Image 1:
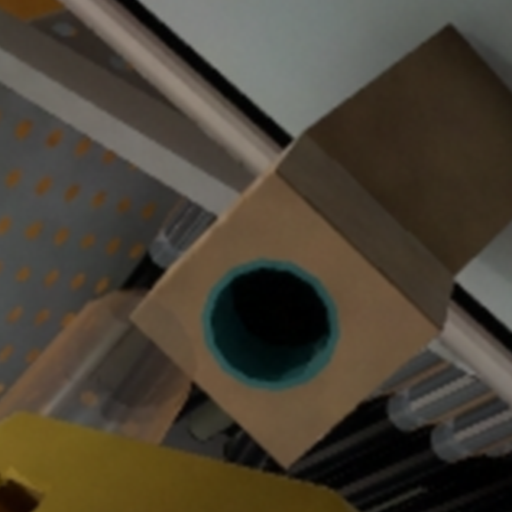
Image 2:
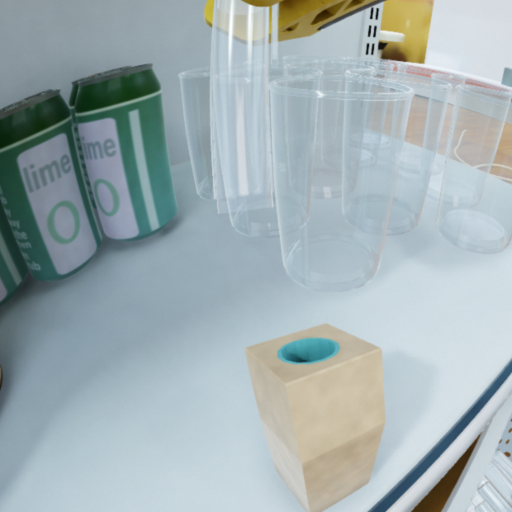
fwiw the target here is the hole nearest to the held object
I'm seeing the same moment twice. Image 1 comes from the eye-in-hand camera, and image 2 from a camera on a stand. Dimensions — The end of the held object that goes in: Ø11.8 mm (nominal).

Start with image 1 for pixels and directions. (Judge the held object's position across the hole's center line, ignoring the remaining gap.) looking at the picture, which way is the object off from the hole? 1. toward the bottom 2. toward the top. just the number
2
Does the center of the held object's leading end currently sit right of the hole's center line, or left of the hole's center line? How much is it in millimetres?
6.7 mm left
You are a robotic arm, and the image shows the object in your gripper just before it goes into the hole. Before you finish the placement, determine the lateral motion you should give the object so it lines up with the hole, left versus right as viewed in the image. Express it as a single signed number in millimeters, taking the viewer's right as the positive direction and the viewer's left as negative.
+6.7 mm
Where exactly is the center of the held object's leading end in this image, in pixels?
(136, 348)
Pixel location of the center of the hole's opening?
(269, 325)
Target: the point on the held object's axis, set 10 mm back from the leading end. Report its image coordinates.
(107, 388)
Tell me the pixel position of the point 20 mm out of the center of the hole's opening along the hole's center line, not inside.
(234, 390)
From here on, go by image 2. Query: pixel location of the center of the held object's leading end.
(245, 210)
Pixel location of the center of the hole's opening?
(308, 350)
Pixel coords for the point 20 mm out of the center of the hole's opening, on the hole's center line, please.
(298, 262)
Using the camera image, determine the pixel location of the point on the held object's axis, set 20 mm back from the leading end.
(240, 110)
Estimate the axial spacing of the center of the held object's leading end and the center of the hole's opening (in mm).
31.9
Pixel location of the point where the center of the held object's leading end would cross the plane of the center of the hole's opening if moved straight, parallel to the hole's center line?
(266, 361)
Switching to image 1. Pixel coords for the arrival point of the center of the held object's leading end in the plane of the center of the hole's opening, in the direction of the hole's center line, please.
(210, 251)
